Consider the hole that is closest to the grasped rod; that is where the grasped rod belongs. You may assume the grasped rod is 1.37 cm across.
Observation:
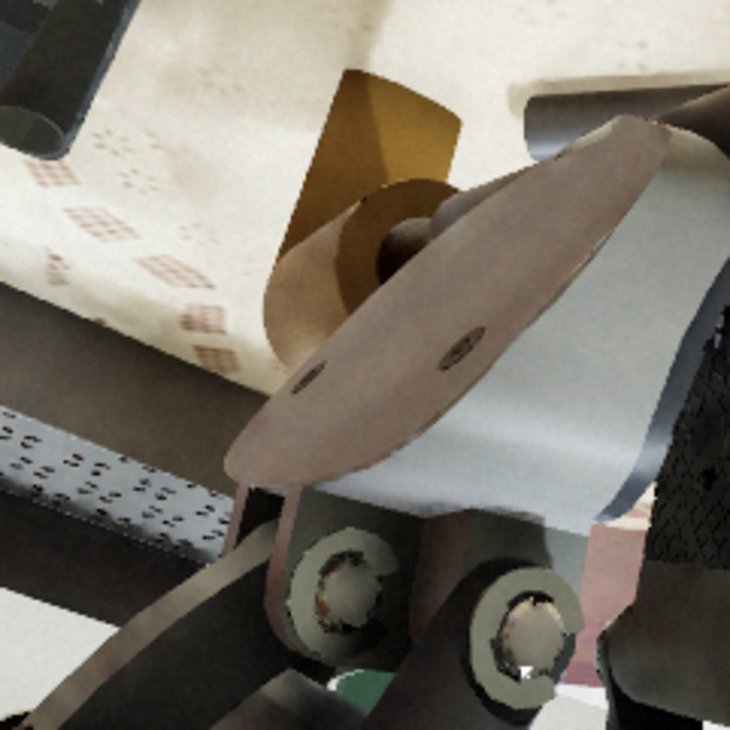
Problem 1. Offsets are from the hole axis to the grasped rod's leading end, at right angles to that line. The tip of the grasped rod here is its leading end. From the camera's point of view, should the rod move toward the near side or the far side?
Toward the far side.
